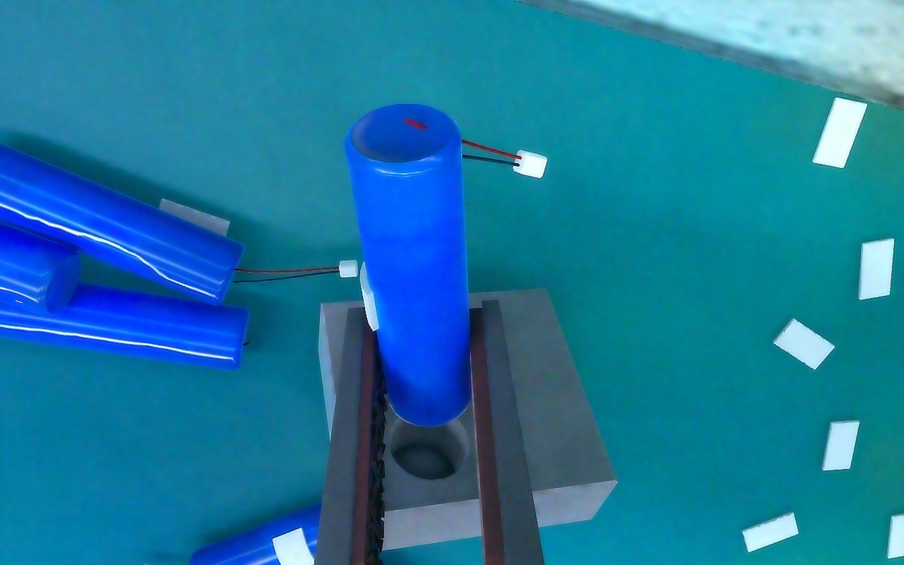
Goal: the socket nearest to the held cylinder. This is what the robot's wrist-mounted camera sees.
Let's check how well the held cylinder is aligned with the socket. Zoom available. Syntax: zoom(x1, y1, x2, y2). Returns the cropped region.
zoom(190, 85, 670, 565)
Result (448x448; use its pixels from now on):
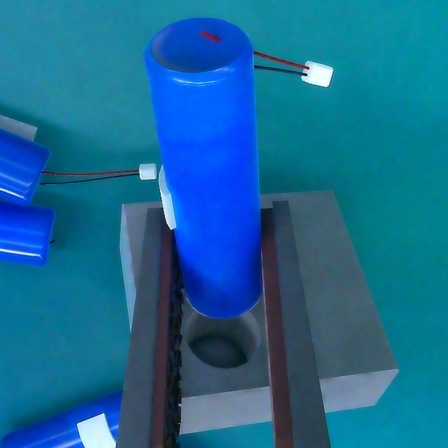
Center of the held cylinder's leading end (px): (224, 288)
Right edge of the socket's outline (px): (260, 343)
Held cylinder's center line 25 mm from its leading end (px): (216, 215)
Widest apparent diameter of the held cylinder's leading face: 79 px
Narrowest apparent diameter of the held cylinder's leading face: 63 px
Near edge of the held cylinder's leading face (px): (214, 321)
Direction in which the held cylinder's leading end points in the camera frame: [0.04, 0.70, 0.71]
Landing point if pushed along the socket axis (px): (214, 327)
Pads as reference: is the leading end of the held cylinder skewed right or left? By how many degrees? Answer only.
0°
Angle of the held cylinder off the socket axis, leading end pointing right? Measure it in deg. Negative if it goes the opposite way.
12
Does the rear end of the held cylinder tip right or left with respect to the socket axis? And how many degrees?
Left, 12°
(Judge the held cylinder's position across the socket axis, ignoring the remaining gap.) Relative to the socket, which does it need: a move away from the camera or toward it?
toward
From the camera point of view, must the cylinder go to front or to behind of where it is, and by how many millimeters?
To front, 1 mm
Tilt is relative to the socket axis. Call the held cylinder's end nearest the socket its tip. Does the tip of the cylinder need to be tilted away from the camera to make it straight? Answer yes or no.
yes
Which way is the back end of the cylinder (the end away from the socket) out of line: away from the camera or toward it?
Away from the camera
